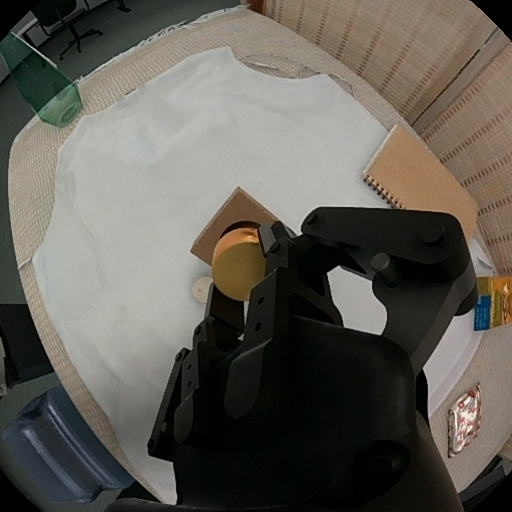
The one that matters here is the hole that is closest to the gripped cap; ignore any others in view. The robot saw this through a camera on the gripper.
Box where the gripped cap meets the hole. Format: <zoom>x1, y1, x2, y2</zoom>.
<zoom>180, 150, 340, 310</zoom>
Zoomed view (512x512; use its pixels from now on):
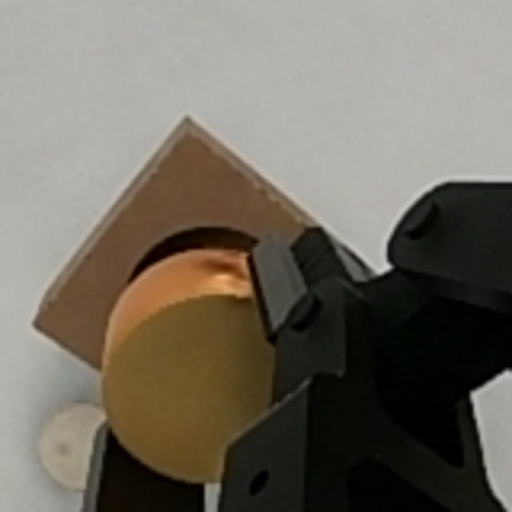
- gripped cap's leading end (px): (211, 347)
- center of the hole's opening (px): (209, 308)
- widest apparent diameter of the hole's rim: 171 px
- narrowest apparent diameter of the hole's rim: 155 px
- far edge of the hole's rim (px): (218, 382)
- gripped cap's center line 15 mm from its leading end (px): (215, 385)
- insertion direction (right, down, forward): [-0.09, -0.44, 0.89]
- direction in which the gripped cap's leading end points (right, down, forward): [-0.09, -0.44, 0.89]
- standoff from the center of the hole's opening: 35.0 mm
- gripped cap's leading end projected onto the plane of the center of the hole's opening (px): (203, 280)

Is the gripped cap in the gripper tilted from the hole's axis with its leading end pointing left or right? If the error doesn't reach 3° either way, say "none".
none

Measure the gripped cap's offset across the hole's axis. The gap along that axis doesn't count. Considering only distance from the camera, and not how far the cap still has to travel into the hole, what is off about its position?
It is too close to the camera
